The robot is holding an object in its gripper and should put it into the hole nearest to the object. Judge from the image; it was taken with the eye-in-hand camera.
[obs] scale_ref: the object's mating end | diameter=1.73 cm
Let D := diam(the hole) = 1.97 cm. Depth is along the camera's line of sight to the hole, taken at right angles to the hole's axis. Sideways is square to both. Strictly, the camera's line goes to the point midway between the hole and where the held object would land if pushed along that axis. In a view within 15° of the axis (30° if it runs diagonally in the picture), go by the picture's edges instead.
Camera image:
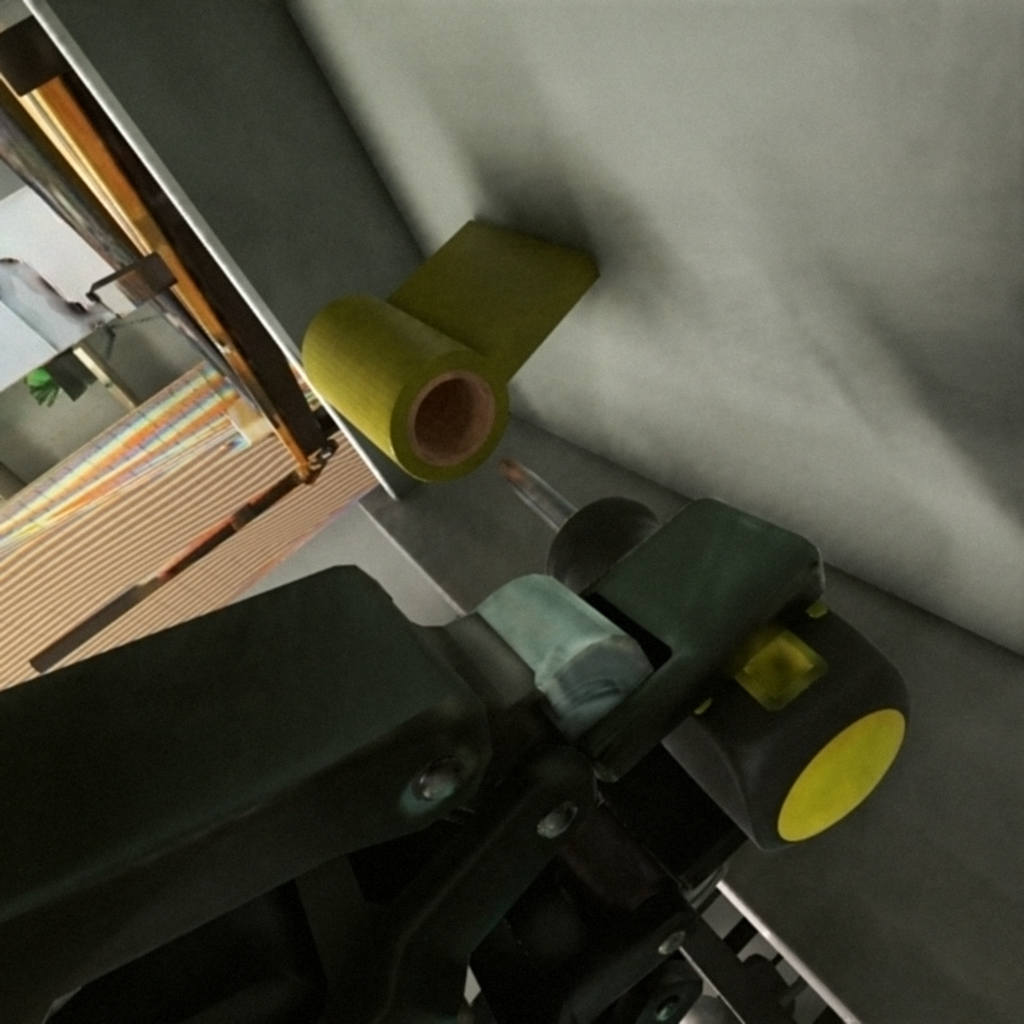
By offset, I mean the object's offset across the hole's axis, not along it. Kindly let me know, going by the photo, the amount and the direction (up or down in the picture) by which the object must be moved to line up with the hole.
Up, 1.2 mm

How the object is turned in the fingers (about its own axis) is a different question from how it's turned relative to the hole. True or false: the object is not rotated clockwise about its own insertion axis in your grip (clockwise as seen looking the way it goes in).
True

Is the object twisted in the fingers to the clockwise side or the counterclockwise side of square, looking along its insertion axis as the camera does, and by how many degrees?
the counterclockwise side, 10.1 degrees

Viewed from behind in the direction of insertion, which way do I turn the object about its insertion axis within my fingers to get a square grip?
Clockwise

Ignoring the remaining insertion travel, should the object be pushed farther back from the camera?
No.

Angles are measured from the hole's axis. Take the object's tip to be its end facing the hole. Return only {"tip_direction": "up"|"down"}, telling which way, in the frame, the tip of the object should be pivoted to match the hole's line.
{"tip_direction": "down"}

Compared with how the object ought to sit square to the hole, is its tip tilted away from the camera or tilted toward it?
Away from the camera

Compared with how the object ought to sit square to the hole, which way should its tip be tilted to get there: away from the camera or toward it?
Toward it
